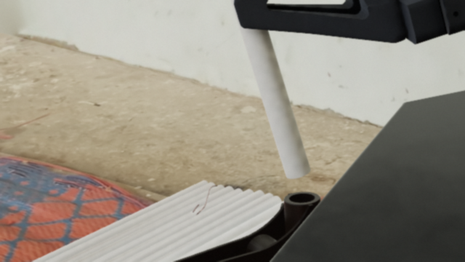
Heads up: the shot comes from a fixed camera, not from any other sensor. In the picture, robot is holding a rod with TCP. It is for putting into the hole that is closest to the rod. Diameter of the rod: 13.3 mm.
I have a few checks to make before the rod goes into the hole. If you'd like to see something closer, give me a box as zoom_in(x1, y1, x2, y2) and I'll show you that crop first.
zoom_in(220, 80, 370, 230)
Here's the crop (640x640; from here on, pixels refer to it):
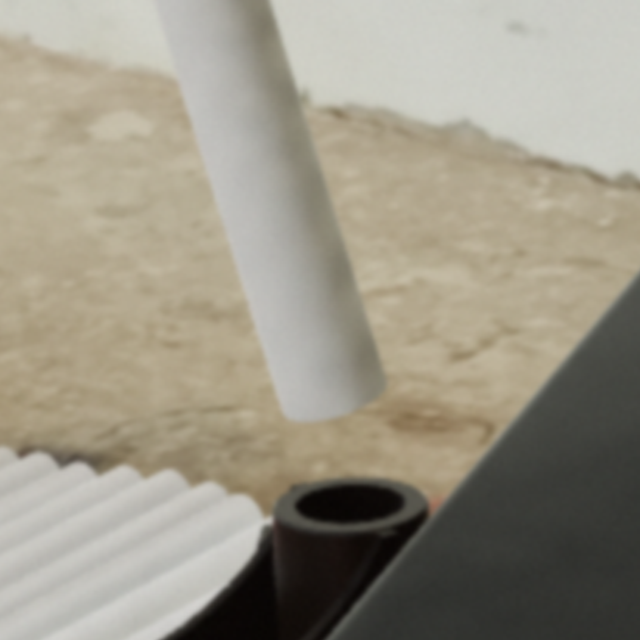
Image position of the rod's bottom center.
(334, 397)
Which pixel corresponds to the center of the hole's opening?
(350, 504)
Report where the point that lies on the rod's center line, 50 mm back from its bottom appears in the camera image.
(218, 21)
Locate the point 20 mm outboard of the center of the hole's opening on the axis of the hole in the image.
(340, 351)
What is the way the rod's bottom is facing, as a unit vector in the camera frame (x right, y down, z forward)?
[0.30, 0.91, 0.30]
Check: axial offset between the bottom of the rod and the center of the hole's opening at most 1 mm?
no
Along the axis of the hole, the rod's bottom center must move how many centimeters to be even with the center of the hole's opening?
1.30 cm
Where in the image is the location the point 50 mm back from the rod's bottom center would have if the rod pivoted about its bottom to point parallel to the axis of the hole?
(309, 2)
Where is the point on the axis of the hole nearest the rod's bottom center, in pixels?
(344, 405)
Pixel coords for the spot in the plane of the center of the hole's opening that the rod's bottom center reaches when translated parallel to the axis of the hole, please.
(341, 496)
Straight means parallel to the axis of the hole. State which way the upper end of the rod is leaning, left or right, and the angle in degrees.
Left, 13 degrees
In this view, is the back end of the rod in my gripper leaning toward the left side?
Yes
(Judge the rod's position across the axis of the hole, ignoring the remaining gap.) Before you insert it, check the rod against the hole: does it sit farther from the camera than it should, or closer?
Farther
